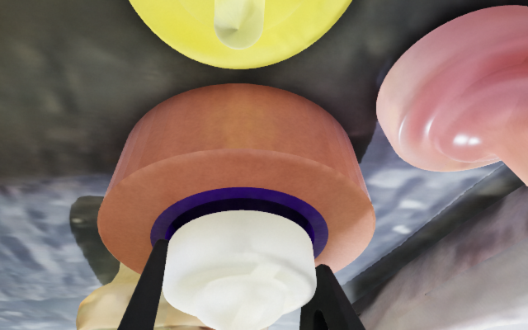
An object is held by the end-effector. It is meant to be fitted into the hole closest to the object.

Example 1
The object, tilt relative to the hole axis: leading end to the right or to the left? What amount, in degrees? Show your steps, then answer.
Leading end at (240, 251)
20 mm back along its center line: (240, 306)
If it were straight, that would be at (239, 306)
The difference has a component of 0.4 px to the right
At about 3.0 px/mm, that's 0.4 / 3.0 = 0.1 mm
Its tail end leans asin(0.1 / 20) = 0° that way
Answer: 0°
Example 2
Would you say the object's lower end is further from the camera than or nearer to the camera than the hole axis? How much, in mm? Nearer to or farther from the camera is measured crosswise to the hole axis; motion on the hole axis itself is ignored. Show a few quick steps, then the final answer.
Leading end at (240, 251), hole at (240, 245)
Gap along the axis ≈ 1.0 mm
Pushed straight in, it lands at (240, 248)
Its miss has a component of 3.4 px further from the camera
Scale that way ≈ 1.3 px/mm
Offset = 3.4 / 1.3 = 2.6 mm
Answer: further, 2.6 mm
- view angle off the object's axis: 62°
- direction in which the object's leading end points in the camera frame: [-0.04, -0.73, 0.68]
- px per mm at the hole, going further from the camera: 1.3
